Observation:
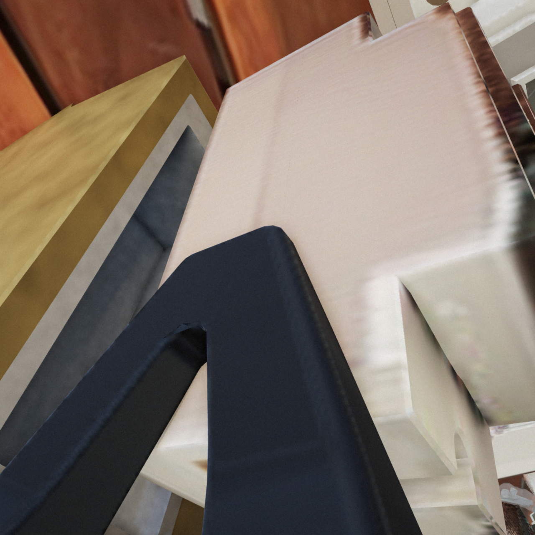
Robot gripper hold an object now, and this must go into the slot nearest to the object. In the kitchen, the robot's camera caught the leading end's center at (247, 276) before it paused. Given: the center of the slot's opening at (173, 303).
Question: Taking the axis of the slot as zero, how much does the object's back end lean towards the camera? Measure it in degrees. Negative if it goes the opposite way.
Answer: 1
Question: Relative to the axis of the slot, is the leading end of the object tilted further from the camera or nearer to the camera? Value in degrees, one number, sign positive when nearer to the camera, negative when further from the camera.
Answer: -1
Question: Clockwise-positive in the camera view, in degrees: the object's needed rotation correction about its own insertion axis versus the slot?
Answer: 3°
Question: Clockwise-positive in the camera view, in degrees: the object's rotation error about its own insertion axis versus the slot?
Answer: -3°
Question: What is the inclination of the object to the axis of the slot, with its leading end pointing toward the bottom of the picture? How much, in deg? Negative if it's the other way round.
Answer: 8
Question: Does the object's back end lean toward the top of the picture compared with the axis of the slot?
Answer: Yes
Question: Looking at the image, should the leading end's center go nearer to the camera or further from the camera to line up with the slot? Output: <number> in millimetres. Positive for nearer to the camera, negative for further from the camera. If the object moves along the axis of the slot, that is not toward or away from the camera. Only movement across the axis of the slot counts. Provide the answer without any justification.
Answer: -1.9
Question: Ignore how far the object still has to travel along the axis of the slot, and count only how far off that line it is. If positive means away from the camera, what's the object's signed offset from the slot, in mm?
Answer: -1.9 mm
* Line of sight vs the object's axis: 59°
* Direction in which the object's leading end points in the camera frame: [-0.83, 0.29, 0.47]
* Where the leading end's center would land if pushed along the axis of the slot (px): (165, 290)
